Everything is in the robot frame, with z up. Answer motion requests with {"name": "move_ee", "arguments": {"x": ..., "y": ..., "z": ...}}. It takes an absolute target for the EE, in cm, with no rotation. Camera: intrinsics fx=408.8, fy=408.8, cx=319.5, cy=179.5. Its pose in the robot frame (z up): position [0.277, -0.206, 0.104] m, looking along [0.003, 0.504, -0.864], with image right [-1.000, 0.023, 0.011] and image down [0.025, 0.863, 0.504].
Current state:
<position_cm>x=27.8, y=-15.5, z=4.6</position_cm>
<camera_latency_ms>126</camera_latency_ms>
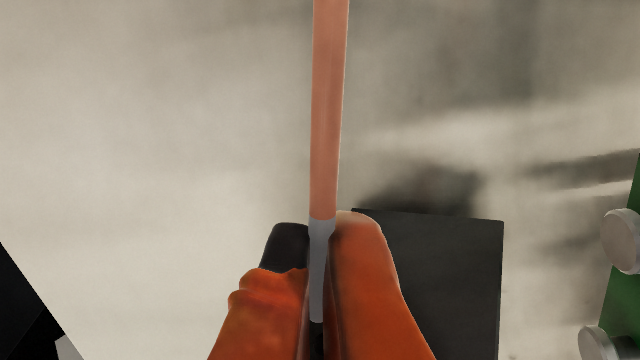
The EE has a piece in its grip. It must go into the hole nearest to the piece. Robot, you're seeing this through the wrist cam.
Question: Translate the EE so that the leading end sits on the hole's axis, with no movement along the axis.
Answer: {"name": "move_ee", "arguments": {"x": 27.8, "y": -15.5, "z": 4.6}}
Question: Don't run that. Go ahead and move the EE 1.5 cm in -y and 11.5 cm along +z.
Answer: {"name": "move_ee", "arguments": {"x": 27.8, "y": -17.0, "z": 16.1}}
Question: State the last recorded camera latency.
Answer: 126 ms
